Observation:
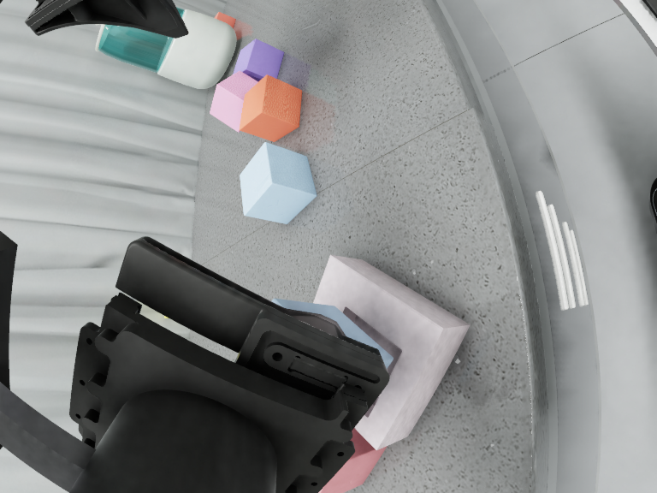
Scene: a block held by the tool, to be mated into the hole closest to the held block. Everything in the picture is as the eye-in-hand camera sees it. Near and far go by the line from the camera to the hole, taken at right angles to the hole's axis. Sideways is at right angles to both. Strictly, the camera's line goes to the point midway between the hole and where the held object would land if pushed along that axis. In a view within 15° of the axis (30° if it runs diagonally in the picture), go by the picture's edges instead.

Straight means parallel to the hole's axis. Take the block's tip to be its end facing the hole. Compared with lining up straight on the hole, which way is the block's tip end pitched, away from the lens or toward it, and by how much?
Away from the lens, 11°
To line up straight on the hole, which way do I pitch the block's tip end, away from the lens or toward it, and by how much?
Toward the lens, 11°
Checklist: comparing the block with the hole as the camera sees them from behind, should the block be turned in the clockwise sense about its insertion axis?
No
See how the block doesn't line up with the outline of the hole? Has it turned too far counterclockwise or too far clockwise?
clockwise
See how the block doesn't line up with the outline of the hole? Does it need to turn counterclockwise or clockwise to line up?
counterclockwise
